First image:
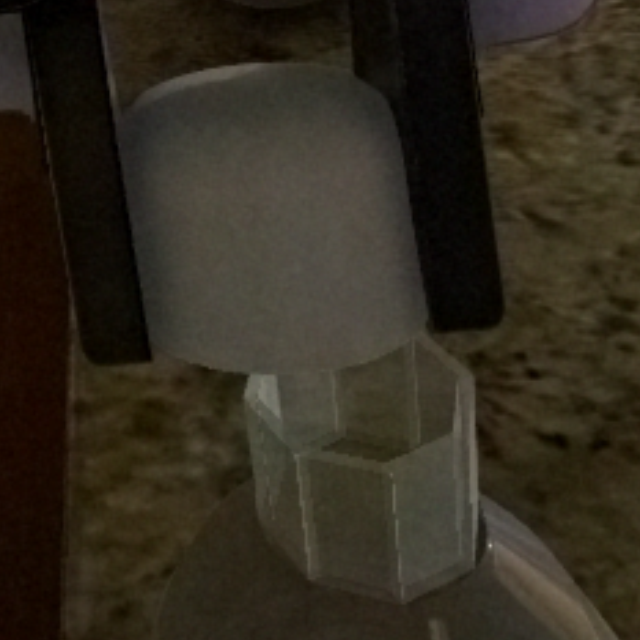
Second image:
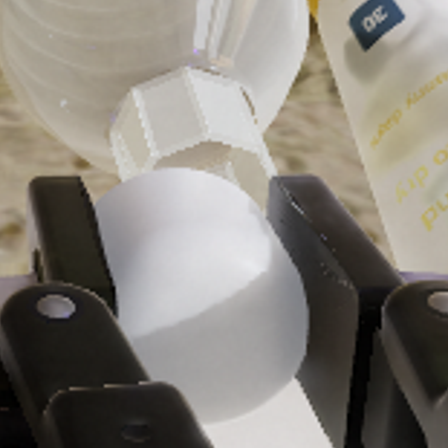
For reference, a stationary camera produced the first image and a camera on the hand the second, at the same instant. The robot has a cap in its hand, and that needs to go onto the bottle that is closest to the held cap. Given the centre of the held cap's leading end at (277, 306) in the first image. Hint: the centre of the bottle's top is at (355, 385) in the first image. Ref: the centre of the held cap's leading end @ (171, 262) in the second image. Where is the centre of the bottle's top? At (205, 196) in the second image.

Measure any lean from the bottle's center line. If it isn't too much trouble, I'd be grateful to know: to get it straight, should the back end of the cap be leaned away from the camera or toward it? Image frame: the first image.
Toward
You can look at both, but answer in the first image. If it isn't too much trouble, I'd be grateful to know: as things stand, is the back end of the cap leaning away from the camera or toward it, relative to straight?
Away
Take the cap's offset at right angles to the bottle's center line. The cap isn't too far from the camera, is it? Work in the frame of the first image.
No, it isn't.
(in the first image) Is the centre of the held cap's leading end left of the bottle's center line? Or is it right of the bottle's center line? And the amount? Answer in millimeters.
Left, 6.8 mm
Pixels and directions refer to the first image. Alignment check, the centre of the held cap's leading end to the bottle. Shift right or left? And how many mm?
Right, 6.8 mm
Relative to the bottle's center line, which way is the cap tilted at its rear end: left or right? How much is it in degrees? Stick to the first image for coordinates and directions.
Left, 2°
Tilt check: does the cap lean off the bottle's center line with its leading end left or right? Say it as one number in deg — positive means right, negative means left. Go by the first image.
2
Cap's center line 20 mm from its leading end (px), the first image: (248, 118)
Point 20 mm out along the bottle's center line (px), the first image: (341, 233)
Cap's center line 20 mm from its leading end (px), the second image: (201, 330)
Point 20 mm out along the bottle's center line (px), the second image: (235, 286)
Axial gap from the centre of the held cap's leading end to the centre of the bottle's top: 12.9 mm
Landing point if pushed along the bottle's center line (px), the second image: (156, 206)
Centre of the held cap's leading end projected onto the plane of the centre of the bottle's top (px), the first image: (289, 401)
